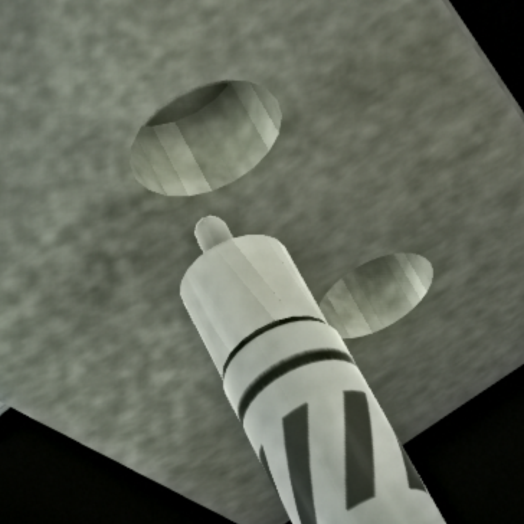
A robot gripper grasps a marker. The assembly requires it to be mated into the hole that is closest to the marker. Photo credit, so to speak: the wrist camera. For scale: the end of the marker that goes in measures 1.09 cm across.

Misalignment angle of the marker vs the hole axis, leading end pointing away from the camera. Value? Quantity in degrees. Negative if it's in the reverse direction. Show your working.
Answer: Leading end at (205, 220)
30 mm back along its center line: (333, 458)
If it were straight, that would be at (334, 463)
The difference has a component of 4.8 px nearer to the camera
At about 4.98 px/mm, that's 4.8 / 4.98 = 1.0 mm
Its rear end leans asin(1.0 / 30) = 2° that way, so its leading end points further from the camera
=> 2
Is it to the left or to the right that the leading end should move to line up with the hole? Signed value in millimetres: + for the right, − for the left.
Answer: 3.9
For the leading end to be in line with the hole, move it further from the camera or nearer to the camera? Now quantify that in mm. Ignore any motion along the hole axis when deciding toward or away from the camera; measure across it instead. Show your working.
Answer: Leading end at (205, 220), hole at (207, 140)
Gap along the axis ≈ 7.4 mm
Pushed straight in, it lands at (176, 166)
Its miss has a component of 9.8 px further from the camera
Scale that way ≈ 6.37 px/mm
Offset = 9.8 / 6.37 = 1.5 mm
=> nearer, 1.5 mm
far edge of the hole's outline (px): (229, 183)
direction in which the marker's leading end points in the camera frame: [-0.47, -0.76, 0.44]
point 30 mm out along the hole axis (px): (334, 372)
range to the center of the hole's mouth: 16.9 cm
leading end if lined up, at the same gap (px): (236, 194)
